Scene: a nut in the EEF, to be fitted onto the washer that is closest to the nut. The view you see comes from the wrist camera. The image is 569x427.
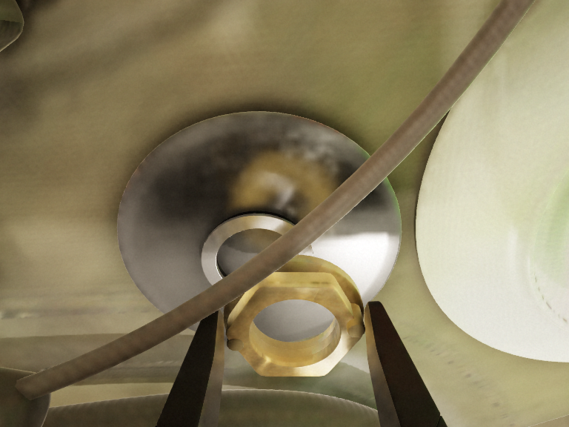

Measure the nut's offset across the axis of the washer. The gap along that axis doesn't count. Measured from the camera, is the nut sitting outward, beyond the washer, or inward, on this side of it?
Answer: Inward
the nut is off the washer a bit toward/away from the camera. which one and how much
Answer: toward, 3 mm
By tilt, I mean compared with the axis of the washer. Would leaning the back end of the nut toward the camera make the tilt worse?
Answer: Yes
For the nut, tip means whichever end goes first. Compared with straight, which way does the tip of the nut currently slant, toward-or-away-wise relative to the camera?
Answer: Away from the camera
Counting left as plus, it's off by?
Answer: -13 mm
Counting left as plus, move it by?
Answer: 13 mm
